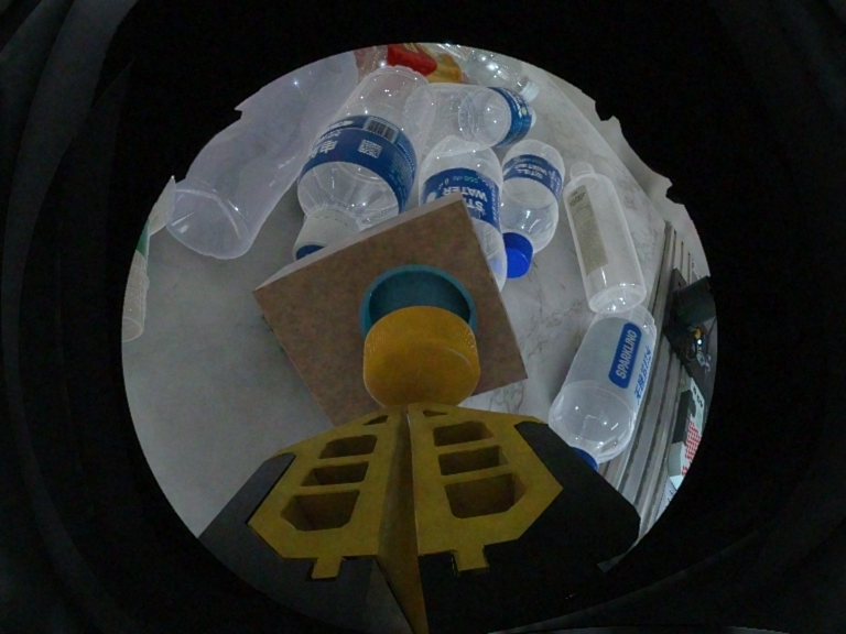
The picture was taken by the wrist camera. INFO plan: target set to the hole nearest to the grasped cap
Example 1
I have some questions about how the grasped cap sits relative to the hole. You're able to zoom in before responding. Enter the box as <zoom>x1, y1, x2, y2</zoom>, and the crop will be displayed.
<zoom>350, 220, 560, 430</zoom>
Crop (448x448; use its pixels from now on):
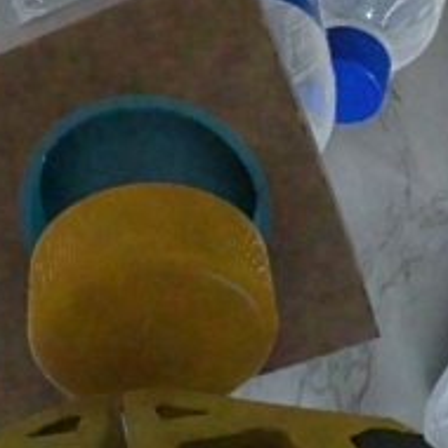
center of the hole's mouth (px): [143, 217]
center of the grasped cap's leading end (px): [149, 276]
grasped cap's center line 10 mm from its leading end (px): [153, 334]
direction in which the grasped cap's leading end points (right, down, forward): [-0.05, -0.63, 0.78]
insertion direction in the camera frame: [0.08, -0.41, 0.91]
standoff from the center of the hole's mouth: 14 mm
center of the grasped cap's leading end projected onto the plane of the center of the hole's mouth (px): [157, 229]
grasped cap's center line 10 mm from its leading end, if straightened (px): [142, 317]
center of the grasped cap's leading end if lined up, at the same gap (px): [133, 262]

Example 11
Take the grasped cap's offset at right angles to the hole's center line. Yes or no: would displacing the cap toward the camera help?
Yes

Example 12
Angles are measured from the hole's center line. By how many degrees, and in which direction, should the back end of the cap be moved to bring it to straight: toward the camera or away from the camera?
13°, toward the camera

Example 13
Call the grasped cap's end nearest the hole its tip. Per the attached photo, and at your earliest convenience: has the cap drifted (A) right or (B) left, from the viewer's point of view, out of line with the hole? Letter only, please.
A

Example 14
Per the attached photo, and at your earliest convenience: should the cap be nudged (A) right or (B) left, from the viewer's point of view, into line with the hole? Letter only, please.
B

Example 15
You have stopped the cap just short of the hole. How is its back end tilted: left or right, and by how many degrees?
Right, 10°

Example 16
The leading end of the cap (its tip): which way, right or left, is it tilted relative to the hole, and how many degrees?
Left, 10°
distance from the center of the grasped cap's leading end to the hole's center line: 3 mm
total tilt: 16°
